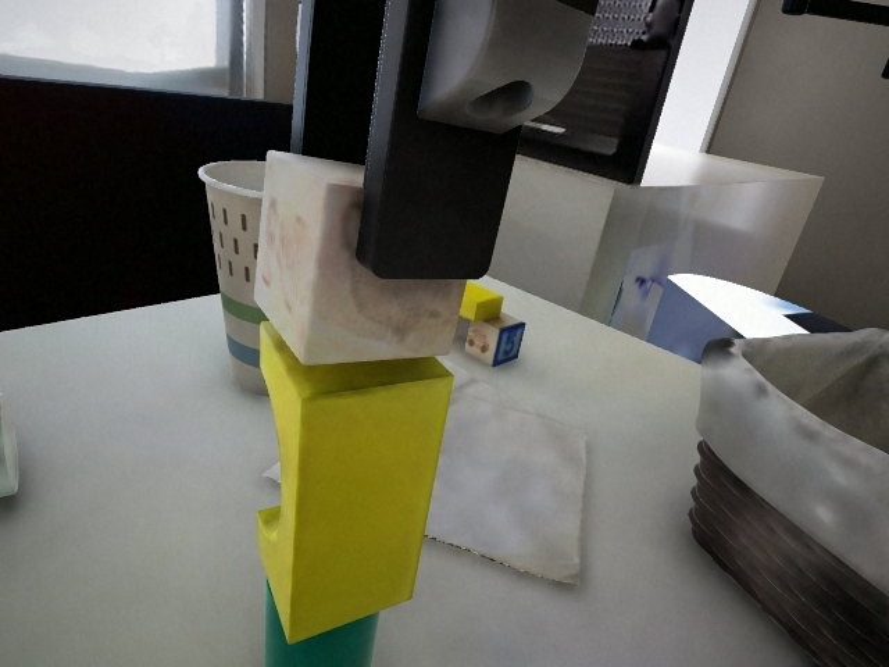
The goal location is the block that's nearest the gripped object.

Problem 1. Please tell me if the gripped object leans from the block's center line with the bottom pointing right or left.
Left
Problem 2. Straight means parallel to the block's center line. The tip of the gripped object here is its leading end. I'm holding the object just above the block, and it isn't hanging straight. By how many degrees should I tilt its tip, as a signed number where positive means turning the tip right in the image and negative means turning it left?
3.6°
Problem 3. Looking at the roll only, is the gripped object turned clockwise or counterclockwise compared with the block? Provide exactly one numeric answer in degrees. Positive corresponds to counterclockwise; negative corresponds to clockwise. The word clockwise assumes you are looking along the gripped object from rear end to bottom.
2.8
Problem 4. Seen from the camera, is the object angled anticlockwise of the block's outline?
Yes
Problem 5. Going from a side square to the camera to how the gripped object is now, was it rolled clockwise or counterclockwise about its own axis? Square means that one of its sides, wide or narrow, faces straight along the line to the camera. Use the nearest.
Counterclockwise
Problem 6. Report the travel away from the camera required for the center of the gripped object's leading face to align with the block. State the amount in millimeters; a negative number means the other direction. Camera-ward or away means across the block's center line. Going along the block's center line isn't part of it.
0.9
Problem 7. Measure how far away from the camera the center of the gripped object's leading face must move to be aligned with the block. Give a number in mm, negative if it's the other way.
0.9
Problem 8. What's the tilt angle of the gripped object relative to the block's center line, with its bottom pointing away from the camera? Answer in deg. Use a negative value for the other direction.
-2.8
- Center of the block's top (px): (354, 347)
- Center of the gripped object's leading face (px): (349, 327)
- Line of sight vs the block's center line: 62.9°
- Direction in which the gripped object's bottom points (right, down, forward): [-0.21, 0.91, 0.36]
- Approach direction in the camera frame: [-0.16, 0.90, 0.41]
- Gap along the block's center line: 4.6 mm
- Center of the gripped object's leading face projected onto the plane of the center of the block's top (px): (347, 349)
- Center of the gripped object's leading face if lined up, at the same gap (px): (356, 326)
